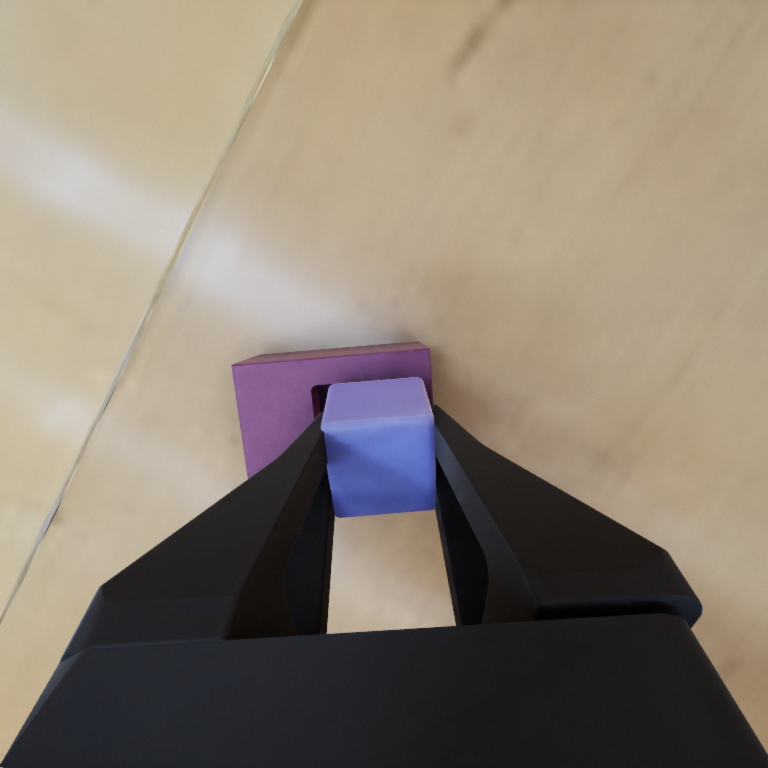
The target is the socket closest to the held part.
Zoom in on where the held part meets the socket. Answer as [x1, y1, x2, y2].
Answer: [260, 230, 530, 500]
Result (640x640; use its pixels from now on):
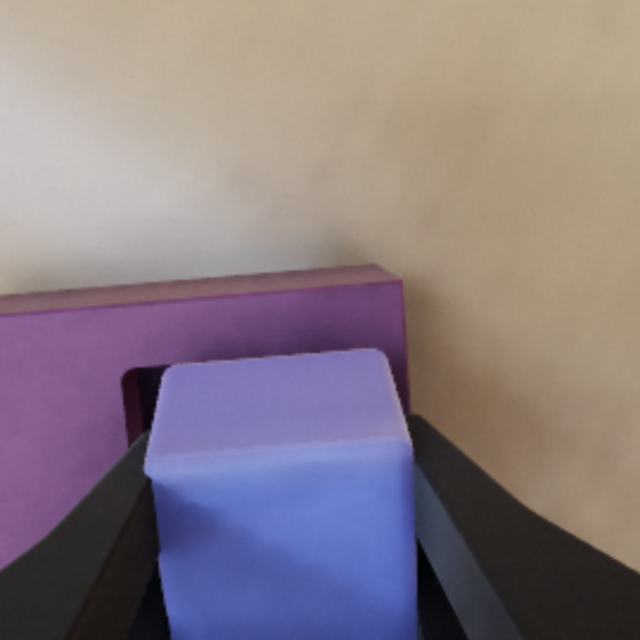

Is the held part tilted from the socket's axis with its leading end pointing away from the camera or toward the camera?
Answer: Toward

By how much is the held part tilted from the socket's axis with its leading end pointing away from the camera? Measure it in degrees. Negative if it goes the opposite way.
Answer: -14.7

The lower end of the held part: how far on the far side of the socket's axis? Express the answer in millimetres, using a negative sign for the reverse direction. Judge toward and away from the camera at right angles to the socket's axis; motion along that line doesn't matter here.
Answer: -4.7

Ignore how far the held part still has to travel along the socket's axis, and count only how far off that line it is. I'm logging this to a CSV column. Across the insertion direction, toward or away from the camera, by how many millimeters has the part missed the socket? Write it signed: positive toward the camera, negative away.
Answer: 4.7

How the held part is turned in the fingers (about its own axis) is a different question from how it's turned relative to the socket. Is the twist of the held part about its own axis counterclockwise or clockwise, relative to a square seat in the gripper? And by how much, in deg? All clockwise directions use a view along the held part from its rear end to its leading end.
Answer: Counterclockwise, 1.5°

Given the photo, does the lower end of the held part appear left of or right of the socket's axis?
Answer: Right

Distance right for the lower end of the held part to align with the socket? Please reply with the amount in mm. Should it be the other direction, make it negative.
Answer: -5.0

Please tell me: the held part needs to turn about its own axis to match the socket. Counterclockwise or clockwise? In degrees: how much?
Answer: Clockwise, 0.1°

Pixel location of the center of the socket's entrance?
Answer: (246, 476)

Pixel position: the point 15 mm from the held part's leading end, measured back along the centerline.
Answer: (286, 517)

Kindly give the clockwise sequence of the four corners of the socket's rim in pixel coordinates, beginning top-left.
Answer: (119, 369), (350, 349), (367, 580), (145, 599)

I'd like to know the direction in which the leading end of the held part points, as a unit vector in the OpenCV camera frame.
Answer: [-0.03, -0.41, 0.91]

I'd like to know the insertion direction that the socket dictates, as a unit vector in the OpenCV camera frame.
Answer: [-0.03, -0.17, 0.99]

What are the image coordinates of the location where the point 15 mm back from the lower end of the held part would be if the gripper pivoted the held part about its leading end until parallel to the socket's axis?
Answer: (285, 487)

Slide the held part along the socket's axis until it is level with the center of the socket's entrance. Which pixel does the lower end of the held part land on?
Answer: (282, 444)
